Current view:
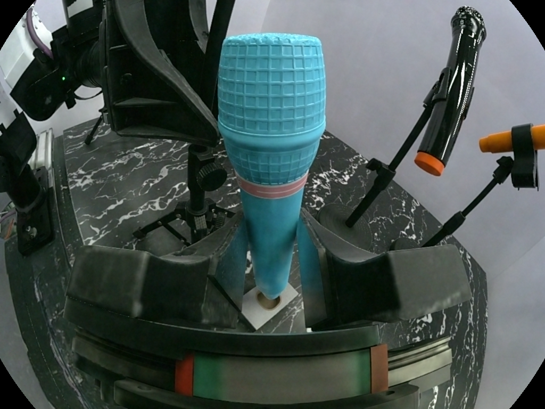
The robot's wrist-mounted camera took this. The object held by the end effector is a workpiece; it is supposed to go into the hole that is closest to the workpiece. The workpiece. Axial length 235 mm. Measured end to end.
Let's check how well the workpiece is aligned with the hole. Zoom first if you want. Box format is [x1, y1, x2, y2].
[230, 230, 330, 330]
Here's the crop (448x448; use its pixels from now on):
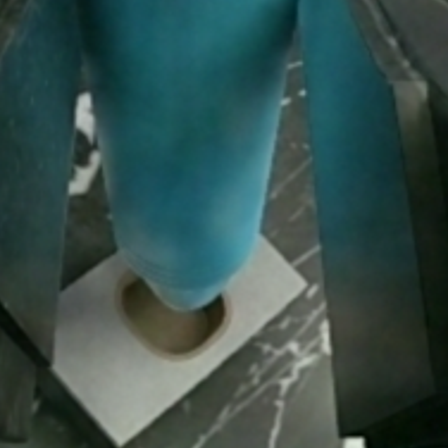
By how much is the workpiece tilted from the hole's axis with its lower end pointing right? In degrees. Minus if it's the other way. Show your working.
Lower end at (186, 281)
50 mm back along its center line: (186, 199)
If it were straight, that would be at (250, 205)
The difference has a component of 61.3 px left
At about 4.58 px/mm, that's 61.3 / 4.58 = 13.4 mm
Its tail end leans asin(13.4 / 50) = 16° that way, so its lower end points right
Answer: 16
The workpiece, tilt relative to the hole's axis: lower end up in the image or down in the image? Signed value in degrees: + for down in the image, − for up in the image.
1
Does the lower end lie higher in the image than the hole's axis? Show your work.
Lower end at (186, 281), hole at (174, 303)
Gap along the axis ≈ 10.0 mm
Pushed straight in, it lands at (175, 293)
Its miss has a component of 10.2 px up in the image
Scale that way ≈ 3.51 px/mm
Offset = 10.2 / 3.51 = 2.9 mm
Answer: yes
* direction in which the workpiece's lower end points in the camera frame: [-0.01, 0.69, 0.72]
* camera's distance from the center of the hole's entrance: 26.0 cm
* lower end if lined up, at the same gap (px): (184, 292)
